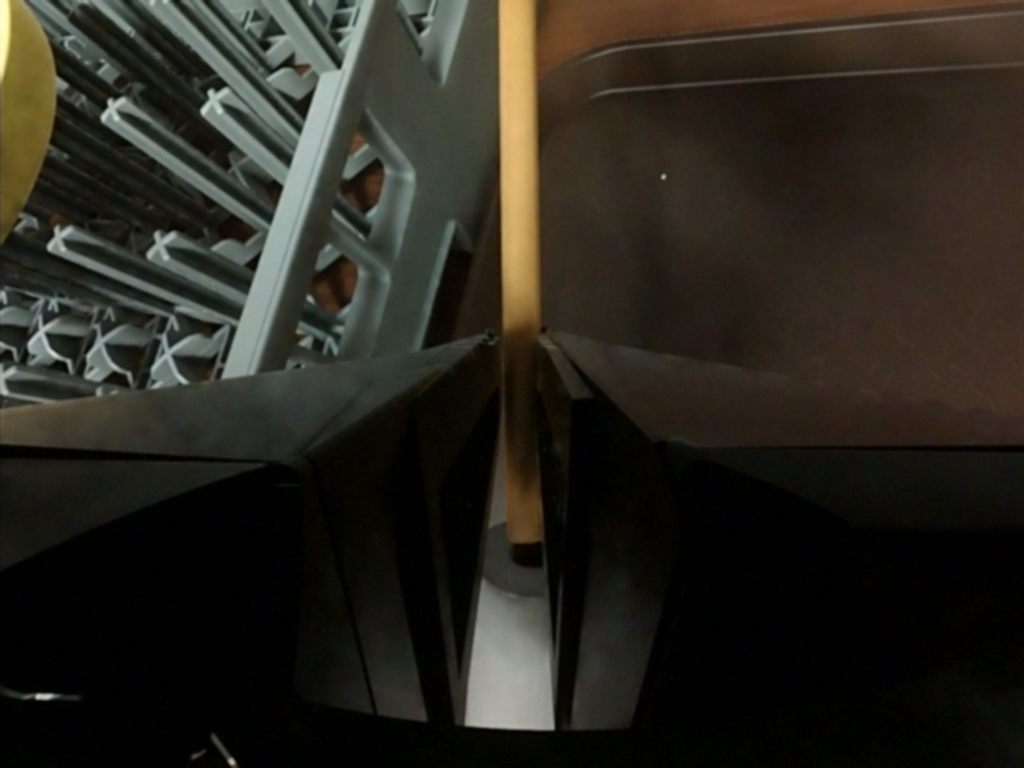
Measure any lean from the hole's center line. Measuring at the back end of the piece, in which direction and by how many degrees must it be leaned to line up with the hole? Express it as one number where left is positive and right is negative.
-4°
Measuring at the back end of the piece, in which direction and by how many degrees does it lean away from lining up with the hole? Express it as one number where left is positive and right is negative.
+4°
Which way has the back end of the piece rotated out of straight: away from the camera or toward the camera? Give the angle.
Away from the camera, 19°
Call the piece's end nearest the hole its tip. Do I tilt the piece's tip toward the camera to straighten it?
No.
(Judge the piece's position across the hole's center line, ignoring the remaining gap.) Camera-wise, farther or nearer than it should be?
Nearer
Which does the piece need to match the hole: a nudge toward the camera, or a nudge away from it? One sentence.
It needs a nudge away from the camera.
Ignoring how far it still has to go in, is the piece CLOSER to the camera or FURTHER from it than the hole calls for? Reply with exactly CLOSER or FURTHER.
CLOSER
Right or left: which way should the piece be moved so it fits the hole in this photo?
right
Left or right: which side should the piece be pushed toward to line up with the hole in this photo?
right
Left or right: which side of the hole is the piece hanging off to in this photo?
left
